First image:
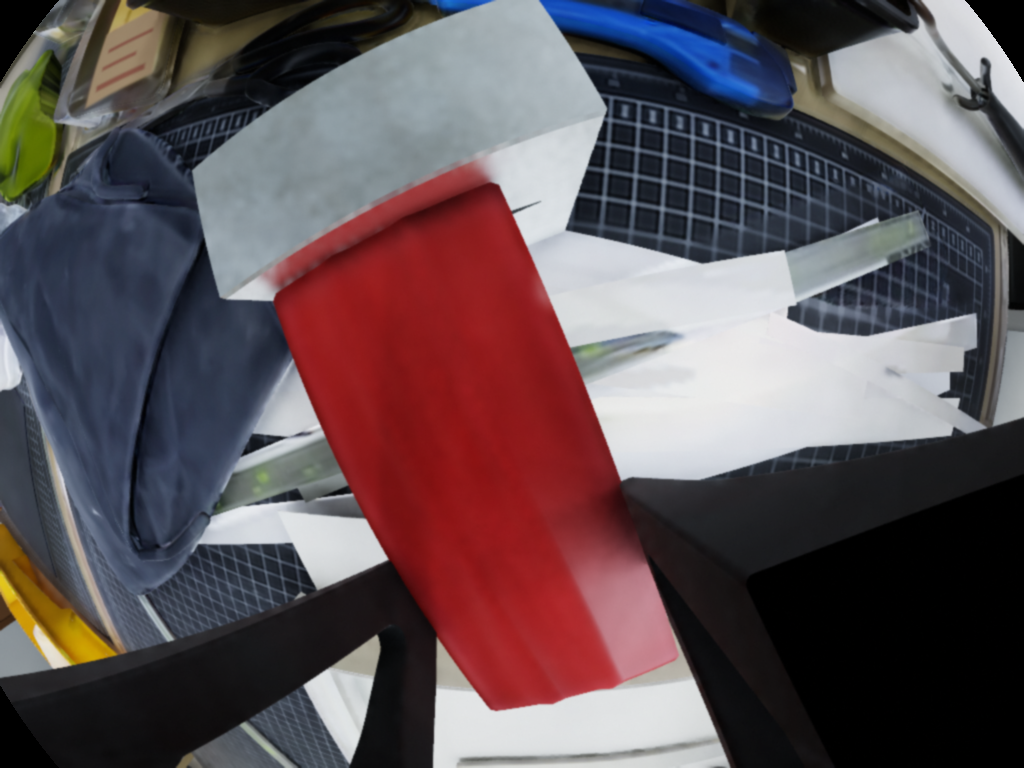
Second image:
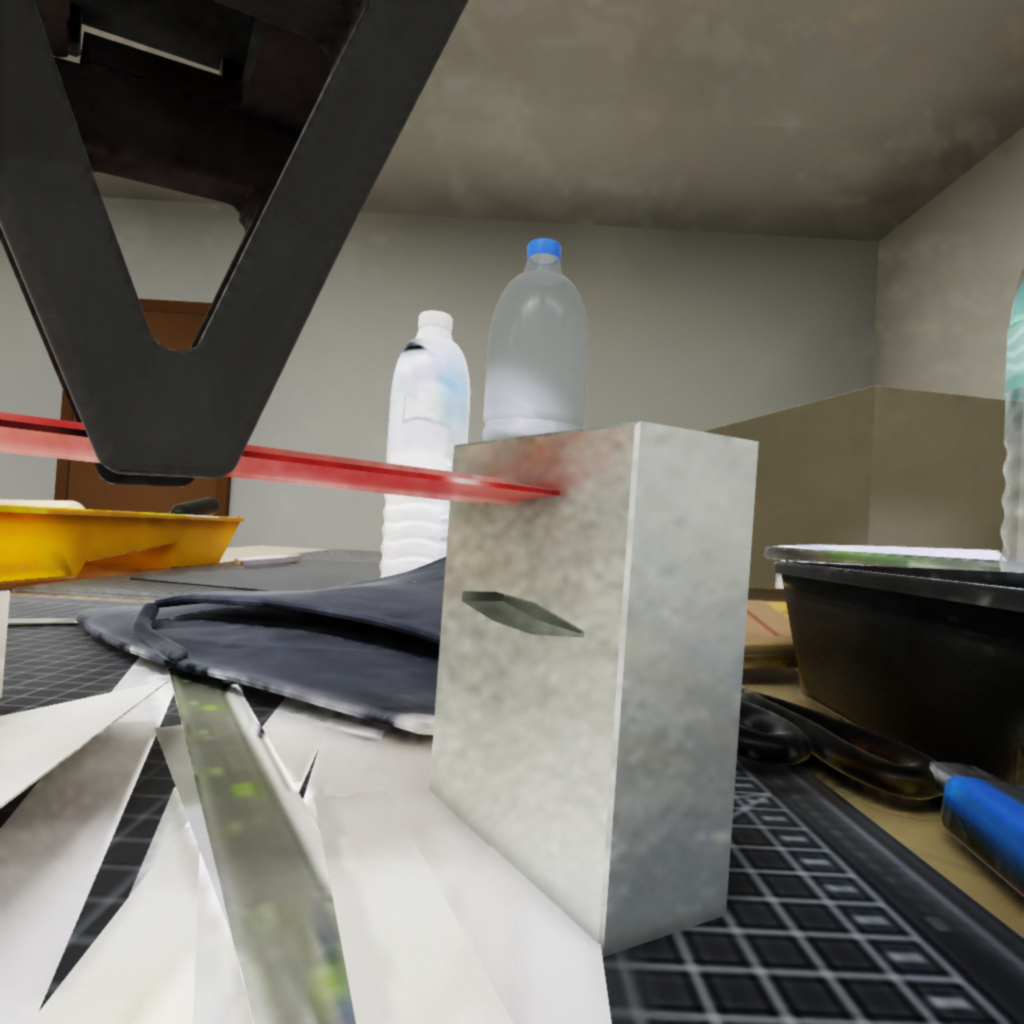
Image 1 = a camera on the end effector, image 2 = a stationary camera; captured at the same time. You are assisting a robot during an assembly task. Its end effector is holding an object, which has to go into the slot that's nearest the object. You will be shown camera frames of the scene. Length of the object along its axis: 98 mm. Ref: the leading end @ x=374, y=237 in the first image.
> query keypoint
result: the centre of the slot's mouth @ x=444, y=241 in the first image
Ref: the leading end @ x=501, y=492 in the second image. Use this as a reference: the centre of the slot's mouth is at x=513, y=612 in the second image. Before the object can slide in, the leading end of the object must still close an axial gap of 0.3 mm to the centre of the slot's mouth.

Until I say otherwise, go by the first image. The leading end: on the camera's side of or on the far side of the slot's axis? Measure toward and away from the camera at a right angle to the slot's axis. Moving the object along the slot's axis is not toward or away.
camera's side

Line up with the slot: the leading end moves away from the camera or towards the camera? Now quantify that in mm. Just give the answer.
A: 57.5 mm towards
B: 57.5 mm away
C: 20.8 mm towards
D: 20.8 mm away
D

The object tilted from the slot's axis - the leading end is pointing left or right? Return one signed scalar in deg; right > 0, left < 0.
0

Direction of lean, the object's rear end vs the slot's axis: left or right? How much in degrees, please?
0 deg

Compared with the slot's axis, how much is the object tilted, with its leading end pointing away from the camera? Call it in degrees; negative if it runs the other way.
1

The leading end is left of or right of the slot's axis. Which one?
left

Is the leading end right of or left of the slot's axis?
left
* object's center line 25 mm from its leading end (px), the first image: x=431, y=378
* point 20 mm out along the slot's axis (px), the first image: x=479, y=326
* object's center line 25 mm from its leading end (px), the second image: x=381, y=478
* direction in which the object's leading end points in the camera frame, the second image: [0.85, 0.09, 0.51]
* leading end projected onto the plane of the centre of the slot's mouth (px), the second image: x=502, y=493
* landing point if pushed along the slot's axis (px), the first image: x=373, y=235

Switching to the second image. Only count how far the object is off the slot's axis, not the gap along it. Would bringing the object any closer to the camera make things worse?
No

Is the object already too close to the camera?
No

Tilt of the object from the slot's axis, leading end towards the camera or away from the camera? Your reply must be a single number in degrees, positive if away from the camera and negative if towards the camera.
1
